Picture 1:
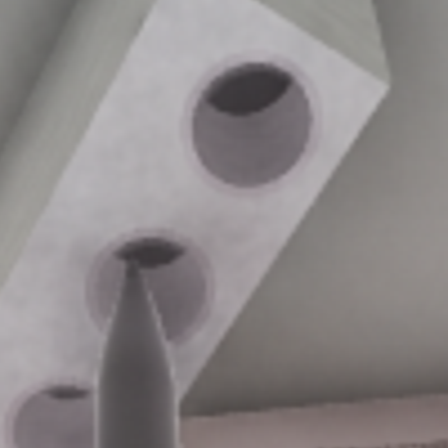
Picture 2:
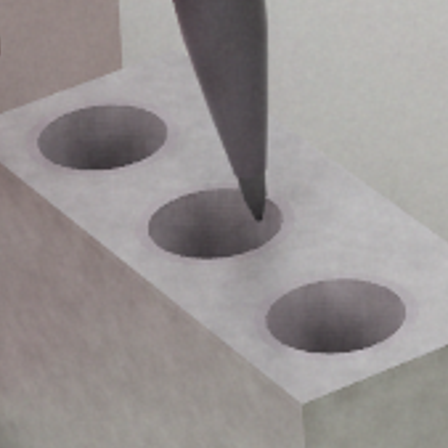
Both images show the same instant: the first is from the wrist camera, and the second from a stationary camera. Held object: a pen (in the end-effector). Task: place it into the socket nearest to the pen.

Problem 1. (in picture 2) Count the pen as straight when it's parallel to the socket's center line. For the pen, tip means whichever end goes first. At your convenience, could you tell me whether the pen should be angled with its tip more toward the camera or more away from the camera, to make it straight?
Away

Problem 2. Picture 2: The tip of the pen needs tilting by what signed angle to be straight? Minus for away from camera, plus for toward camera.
-2°

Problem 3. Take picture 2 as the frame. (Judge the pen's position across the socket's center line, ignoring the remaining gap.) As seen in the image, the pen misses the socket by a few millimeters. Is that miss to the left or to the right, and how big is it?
To the right, 3.8 mm

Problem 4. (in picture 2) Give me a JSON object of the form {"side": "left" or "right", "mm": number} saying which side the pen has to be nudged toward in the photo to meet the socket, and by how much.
{"side": "left", "mm": 3.8}

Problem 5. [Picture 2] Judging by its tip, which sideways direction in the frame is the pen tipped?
Right
